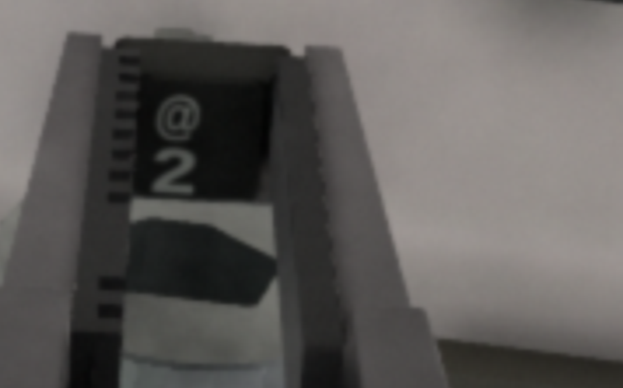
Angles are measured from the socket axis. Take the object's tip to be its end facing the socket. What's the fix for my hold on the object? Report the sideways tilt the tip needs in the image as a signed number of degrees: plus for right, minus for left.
-4°
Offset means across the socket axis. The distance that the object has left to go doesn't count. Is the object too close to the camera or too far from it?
Too close
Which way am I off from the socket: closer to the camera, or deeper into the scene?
Closer to the camera.
